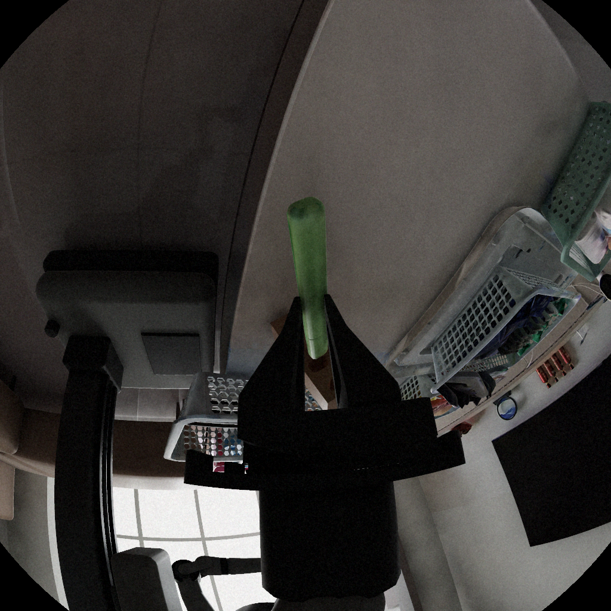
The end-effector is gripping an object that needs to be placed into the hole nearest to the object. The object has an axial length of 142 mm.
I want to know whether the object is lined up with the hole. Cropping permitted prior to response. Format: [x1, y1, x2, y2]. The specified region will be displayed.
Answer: [260, 280, 370, 390]
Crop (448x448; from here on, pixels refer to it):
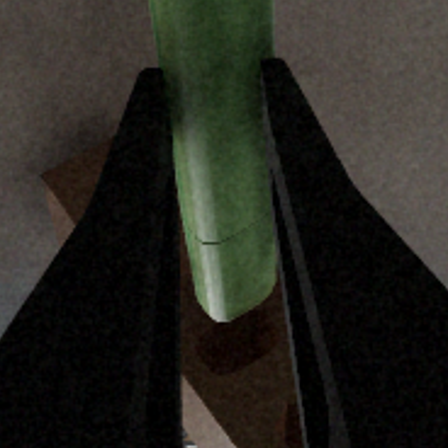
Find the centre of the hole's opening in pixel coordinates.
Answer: [237, 341]
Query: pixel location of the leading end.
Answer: [236, 296]
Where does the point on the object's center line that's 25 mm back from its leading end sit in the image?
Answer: [232, 240]
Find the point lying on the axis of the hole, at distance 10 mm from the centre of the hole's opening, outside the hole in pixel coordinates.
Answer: [236, 319]
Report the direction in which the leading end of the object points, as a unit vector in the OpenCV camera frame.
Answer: [0.07, 0.57, 0.82]
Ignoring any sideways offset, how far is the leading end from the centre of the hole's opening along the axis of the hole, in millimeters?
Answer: 19.7 mm
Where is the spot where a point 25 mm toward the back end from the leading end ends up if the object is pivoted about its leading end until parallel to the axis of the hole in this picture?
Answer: [234, 228]
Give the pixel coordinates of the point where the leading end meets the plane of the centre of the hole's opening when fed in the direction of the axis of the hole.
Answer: [238, 341]
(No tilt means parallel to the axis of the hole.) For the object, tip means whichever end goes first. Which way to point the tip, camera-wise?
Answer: Toward the camera.
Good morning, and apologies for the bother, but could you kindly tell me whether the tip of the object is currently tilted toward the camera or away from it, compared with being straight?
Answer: Away
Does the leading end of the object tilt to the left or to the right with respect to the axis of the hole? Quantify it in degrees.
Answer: right, 1°
